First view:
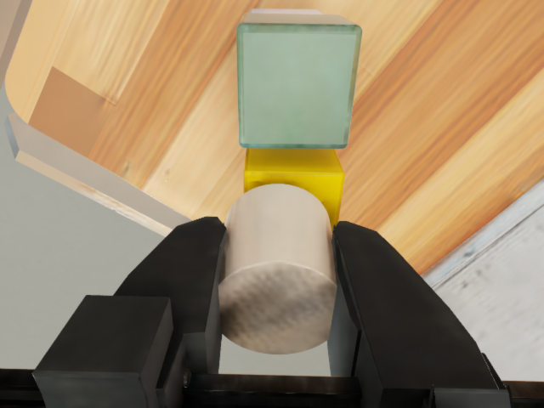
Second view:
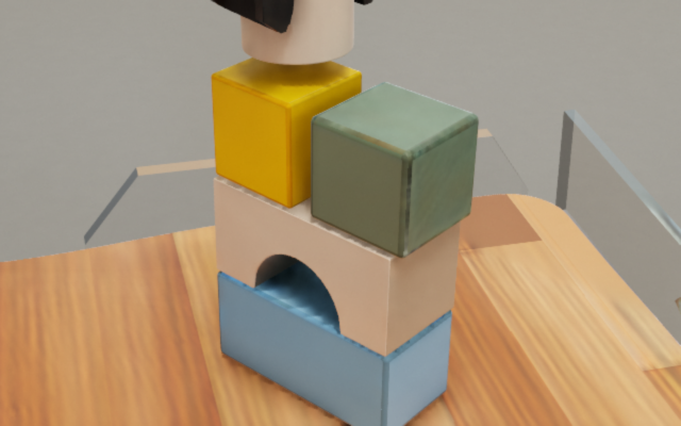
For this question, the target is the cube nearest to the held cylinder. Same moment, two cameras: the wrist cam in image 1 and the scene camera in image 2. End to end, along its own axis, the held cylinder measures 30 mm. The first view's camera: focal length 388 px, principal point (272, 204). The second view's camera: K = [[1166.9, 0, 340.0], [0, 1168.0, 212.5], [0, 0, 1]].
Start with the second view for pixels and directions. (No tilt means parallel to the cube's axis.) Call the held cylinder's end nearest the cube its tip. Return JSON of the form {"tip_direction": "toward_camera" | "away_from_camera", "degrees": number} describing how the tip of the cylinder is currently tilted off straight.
{"tip_direction": "toward_camera", "degrees": 3}
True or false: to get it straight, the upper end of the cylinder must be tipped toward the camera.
True
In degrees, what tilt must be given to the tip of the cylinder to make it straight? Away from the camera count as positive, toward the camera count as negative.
+3°
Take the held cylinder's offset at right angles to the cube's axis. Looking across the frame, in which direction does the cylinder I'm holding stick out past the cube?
To the right.
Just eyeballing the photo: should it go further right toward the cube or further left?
It should go further left.
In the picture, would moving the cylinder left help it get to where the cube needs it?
Yes
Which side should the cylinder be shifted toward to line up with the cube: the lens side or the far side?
the lens side
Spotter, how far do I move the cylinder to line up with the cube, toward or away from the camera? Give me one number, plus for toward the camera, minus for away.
+3.1 mm
